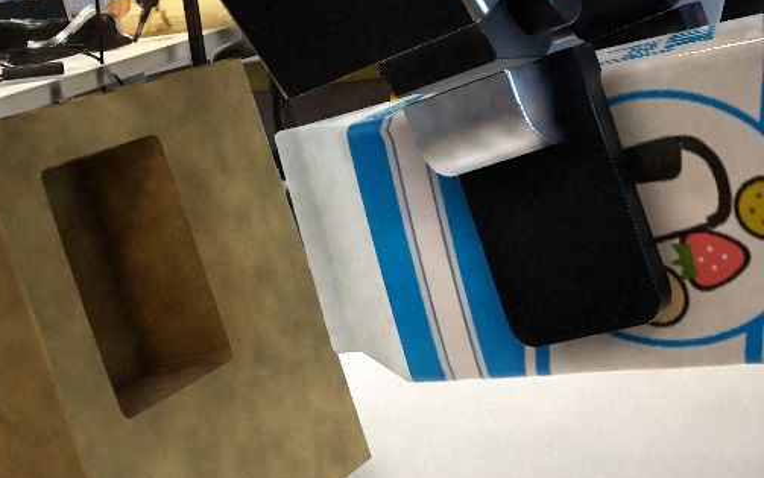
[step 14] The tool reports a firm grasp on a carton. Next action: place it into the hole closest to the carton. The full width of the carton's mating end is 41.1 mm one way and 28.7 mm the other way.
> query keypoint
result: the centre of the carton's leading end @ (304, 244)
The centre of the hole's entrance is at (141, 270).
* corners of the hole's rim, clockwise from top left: (36, 170), (158, 132), (234, 358), (123, 423)
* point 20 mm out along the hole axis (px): (229, 248)
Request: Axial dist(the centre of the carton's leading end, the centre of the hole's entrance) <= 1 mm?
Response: no
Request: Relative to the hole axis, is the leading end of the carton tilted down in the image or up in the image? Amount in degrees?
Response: up, 4.2 degrees
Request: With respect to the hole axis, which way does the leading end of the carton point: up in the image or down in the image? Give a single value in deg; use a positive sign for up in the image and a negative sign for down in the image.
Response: 4.2
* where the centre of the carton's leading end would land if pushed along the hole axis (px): (229, 262)
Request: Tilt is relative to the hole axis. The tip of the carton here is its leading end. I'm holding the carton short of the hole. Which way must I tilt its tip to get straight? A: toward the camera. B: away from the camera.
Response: A
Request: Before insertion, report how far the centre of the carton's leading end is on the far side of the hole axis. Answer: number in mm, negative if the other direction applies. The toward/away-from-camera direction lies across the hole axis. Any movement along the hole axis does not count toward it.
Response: 23.1
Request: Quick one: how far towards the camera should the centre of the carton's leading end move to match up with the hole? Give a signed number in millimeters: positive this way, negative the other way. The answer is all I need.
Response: 23.1
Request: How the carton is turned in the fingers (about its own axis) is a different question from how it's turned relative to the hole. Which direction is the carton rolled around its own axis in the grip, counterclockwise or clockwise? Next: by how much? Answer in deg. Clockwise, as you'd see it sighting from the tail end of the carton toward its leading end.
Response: counterclockwise, 1.5 degrees
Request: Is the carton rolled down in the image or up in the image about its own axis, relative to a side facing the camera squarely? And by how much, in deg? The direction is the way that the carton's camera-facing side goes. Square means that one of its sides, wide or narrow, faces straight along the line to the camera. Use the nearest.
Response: down, 11.4 degrees
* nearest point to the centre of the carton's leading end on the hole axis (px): (218, 251)
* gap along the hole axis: 17.7 mm
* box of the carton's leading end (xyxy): [273, 132, 335, 353]
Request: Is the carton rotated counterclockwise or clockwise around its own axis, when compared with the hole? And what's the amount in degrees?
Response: counterclockwise, 0.6 degrees
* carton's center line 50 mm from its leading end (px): (560, 206)
